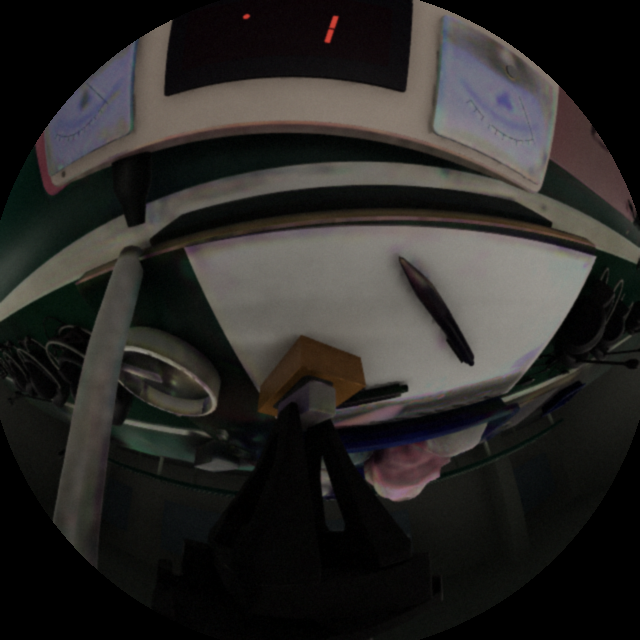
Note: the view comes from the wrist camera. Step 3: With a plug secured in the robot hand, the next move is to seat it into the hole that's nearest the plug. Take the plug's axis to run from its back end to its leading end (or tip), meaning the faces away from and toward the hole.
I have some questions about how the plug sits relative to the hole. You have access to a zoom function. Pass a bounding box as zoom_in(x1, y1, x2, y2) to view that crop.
zoom_in(220, 300, 370, 450)
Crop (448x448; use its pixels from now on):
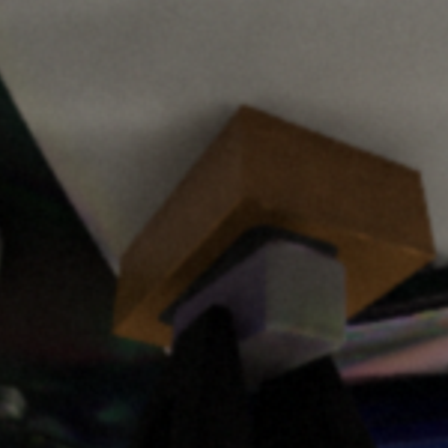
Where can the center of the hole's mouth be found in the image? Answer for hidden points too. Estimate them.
(240, 289)
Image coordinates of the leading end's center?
(252, 282)
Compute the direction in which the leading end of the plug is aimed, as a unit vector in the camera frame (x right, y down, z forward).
[0.02, -0.74, 0.67]
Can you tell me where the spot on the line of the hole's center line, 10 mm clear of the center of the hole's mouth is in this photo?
(240, 333)
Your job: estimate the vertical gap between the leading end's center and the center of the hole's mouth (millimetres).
8.3
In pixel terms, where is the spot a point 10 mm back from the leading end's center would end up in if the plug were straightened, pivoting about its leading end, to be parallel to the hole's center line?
(253, 333)
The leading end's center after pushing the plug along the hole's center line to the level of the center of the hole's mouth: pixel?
(252, 242)
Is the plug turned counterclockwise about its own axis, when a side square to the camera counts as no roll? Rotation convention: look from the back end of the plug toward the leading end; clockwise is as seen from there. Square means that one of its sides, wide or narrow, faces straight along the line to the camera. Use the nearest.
No
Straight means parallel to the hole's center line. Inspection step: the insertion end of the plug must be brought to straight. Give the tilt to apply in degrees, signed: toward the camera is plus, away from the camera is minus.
-5°
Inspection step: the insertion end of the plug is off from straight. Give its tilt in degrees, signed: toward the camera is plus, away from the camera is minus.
5°
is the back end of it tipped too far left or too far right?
left
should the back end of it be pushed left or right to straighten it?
right
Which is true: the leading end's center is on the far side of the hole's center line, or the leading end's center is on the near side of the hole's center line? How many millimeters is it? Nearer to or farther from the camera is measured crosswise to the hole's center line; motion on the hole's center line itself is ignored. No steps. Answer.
18.0 mm to the near side
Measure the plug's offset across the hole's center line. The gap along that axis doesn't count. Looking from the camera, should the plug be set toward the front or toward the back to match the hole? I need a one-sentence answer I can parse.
It should be set toward the back.
